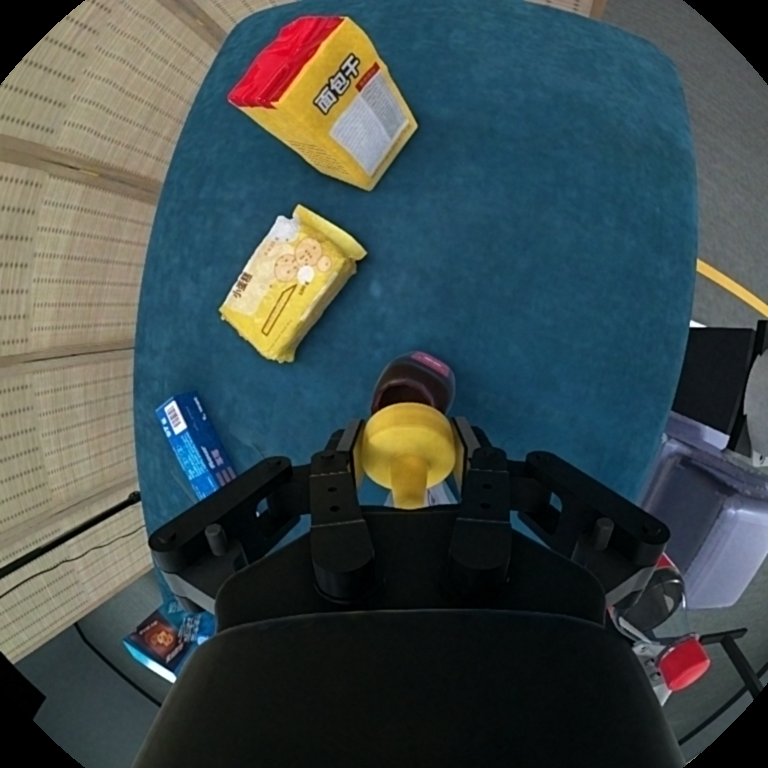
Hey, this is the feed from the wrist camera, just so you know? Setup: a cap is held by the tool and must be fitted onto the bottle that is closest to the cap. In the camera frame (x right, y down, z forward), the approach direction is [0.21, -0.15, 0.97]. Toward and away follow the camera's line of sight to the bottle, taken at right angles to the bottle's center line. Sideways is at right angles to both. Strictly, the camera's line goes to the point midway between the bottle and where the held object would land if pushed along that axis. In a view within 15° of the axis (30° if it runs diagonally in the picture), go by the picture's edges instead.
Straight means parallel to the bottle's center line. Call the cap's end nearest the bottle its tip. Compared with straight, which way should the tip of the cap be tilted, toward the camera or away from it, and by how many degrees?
Away from the camera, 18°
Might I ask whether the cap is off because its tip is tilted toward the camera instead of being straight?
Yes
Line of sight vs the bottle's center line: 16°
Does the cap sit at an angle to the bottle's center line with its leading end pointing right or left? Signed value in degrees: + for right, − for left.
-19
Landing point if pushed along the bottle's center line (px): (415, 420)
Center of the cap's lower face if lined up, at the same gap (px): (390, 429)
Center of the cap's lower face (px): (408, 437)
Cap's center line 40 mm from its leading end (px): (409, 508)
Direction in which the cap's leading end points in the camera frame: [0.04, -0.55, 0.84]
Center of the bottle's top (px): (401, 413)
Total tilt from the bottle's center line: 26°
